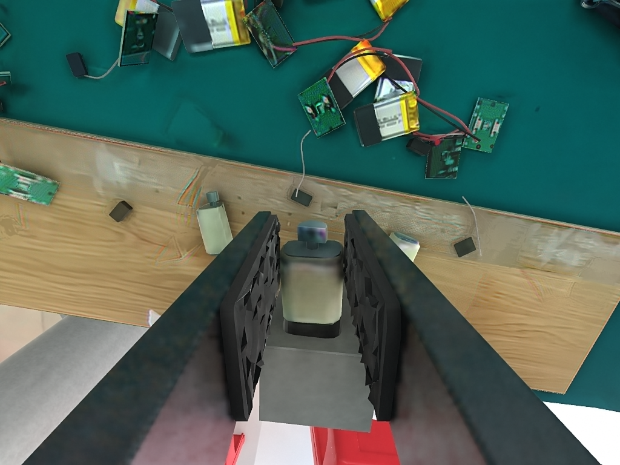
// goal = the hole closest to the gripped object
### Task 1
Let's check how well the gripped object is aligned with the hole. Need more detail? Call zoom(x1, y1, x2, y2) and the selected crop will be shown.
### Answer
zoom(220, 190, 400, 370)
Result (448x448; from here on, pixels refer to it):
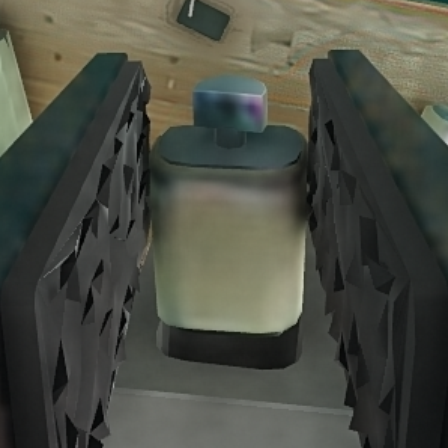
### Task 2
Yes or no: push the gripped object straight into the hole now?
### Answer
No. Swing the gripped object's rear end 4 degrees right and 6 degrees to the far side, pivoting on its leading end. Move the gripped object 2.1 mm to the far side. Then push it straight in.
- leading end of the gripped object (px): (230, 310)
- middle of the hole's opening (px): (231, 334)
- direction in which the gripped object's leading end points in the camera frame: [0.01, 0.92, 0.40]
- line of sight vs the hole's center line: 54 degrees
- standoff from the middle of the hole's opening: 5.5 mm
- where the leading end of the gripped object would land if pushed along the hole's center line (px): (228, 343)
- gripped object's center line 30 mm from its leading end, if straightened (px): (245, 107)
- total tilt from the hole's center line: 7 degrees
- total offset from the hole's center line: 2.1 mm
